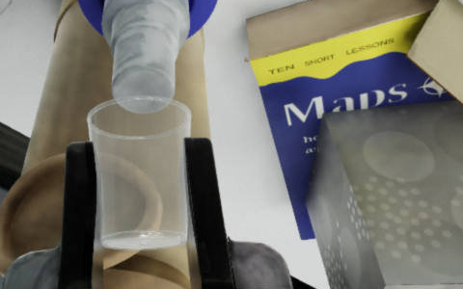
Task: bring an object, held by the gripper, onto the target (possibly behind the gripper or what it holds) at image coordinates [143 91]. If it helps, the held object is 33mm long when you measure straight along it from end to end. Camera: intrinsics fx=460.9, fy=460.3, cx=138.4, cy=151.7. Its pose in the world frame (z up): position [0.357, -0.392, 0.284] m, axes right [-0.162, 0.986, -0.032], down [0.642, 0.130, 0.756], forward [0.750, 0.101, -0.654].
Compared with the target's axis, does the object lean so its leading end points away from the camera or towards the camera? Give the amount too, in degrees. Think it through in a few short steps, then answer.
If it were straight, the object would be seen about 45° from end-on
It's seen about 67° from end-on
Its rear end leans 67 - 45 = 22° away from the camera, so its leading end points towards the camera
Final answer: 22 degrees towards
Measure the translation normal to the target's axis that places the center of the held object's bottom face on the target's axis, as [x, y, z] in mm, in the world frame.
[-2.8, 0.3, 0.0]
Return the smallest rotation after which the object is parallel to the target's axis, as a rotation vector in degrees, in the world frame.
[7, -21, 0]
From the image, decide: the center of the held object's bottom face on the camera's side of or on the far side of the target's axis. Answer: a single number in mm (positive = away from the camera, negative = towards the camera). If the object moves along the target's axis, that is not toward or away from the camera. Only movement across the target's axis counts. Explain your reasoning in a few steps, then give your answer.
Leading end at (139, 118), target at (143, 91)
Gap along the axis ≈ 7.6 mm
Pushed straight on, it lands at (140, 98)
Its miss has a component of 7.5 px away from the camera
Scale that way ≈ 2.72 px/mm
Offset = 7.5 / 2.72 = 2.8 mm
Final answer: 2.8
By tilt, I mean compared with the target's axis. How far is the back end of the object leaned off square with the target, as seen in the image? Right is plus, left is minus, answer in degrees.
4°
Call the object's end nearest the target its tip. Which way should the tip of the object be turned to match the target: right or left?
Right
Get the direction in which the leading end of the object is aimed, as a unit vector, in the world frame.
[-0.35, -0.12, -0.93]
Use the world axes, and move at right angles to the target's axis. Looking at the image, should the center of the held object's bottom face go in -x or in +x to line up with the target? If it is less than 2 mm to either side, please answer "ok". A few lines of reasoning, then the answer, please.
Move right ≈ 0.7 mm, along [-0.13, 0.99, 0.00]
Move away from the camera ≈ -2.7 mm, along [0.99, 0.13, 0.00]
x: 0.7 × -0.13 + -2.7 × 0.99 = -2.8 mm
Final answer: -x
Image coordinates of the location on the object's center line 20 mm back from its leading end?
(141, 191)
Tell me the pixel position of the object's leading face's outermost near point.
(141, 95)
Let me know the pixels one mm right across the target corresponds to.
3.7
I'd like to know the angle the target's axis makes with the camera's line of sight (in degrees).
42
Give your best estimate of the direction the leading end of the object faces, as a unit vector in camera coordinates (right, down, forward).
[-0.03, -0.94, 0.33]
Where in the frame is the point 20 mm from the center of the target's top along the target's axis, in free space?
(140, 146)
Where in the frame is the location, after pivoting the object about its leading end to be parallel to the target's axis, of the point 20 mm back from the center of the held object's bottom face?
(136, 177)
